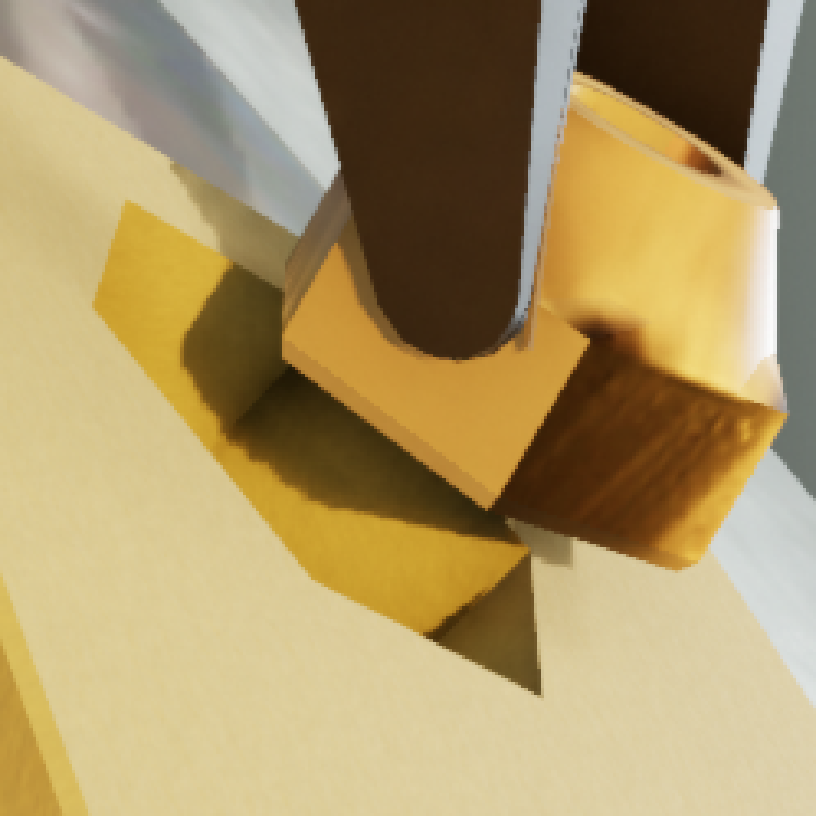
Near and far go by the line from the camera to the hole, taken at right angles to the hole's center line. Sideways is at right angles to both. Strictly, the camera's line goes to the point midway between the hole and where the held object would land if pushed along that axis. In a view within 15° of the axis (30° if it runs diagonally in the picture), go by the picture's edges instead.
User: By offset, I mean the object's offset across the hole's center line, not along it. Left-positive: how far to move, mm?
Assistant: 5.0 mm
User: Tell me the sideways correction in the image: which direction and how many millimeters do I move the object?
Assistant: Left, 5.0 mm
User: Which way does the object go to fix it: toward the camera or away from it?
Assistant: Toward the camera, 9.3 mm.
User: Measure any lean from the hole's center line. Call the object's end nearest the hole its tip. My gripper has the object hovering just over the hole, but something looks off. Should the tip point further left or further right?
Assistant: Further left.
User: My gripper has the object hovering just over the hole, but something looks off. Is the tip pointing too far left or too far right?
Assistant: Too far right.
